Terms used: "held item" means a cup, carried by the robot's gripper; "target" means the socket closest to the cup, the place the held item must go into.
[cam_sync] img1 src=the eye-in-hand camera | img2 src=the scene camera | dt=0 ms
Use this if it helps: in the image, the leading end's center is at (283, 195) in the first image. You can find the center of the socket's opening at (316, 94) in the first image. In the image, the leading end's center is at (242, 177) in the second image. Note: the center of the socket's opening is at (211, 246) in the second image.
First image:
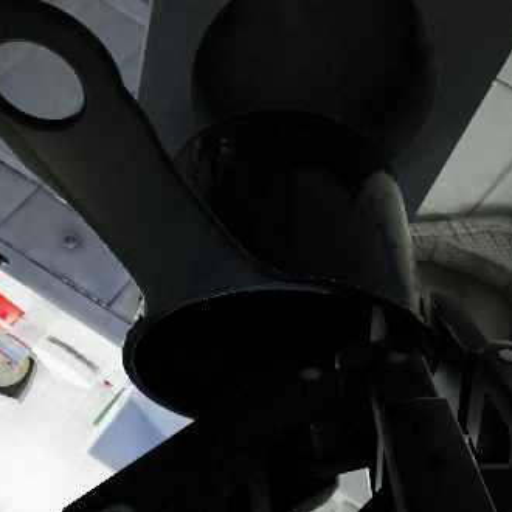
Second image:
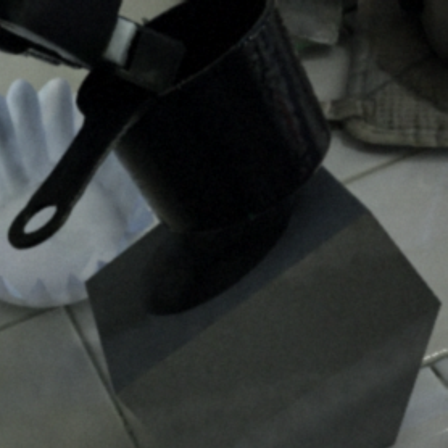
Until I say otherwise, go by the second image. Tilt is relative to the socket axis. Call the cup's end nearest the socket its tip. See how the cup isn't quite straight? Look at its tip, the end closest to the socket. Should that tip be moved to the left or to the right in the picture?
Right
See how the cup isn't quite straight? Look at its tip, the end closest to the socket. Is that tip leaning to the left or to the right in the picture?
Left
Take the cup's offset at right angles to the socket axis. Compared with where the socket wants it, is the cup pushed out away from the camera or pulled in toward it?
Pulled in
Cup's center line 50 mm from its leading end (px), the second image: (183, 70)
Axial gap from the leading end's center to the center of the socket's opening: 17 mm
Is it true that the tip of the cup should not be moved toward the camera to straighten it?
No
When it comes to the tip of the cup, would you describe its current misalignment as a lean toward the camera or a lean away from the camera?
Away
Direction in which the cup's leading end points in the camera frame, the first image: [-0.02, -0.81, 0.59]
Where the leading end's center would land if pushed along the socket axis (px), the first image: (277, 161)
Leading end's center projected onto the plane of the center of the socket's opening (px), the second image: (268, 208)
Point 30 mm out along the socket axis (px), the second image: (166, 194)
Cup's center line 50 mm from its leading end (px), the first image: (281, 337)
